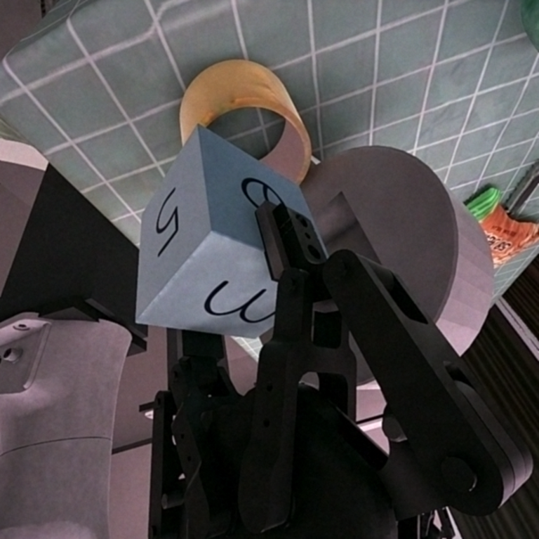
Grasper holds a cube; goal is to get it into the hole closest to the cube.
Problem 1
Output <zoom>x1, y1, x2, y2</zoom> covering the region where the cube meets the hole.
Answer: <zoom>160, 90, 490, 420</zoom>
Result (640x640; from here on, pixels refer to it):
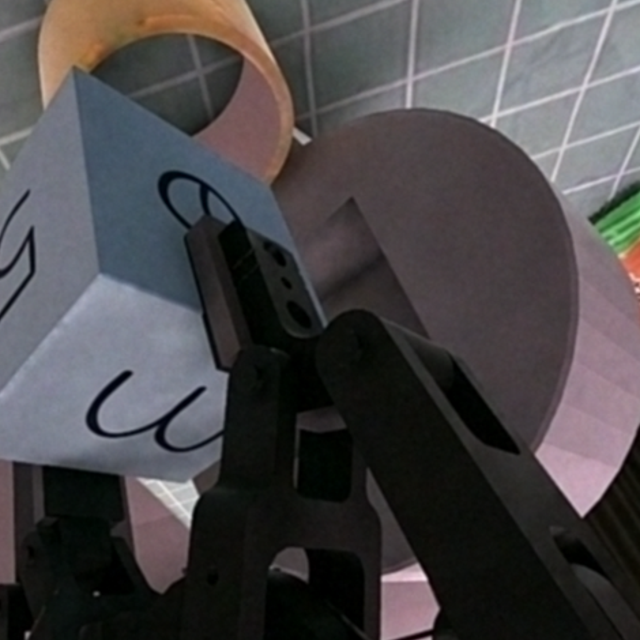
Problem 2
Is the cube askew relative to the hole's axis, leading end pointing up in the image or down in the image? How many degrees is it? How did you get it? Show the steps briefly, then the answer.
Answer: Leading end at (228, 333)
50 mm back along its center line: (83, 279)
If it were straight, that would be at (82, 282)
The difference has a component of 3.2 px up in the image
At about 3.97 px/mm, that's 3.2 / 3.97 = 0.8 mm
Its back end leans asin(0.8 / 50) = 1° that way, so its leading end points down in the image
=> down, 1°
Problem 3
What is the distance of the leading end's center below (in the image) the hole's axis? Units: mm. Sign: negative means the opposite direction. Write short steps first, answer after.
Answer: Leading end at (228, 333), hole at (315, 331)
Gap along the axis ≈ 36.1 mm
Pushed straight in, it lands at (305, 359)
Its miss has a component of 30.4 px down in the image
Scale that way ≈ 2.91 px/mm
Offset = 30.4 / 2.91 = 10.4 mm
=> 10.4
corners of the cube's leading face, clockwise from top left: (270, 185), (348, 369), (184, 485), (150, 309)
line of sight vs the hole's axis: 43°
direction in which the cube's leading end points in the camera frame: [0.75, 0.25, 0.62]
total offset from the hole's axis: 10.4 mm
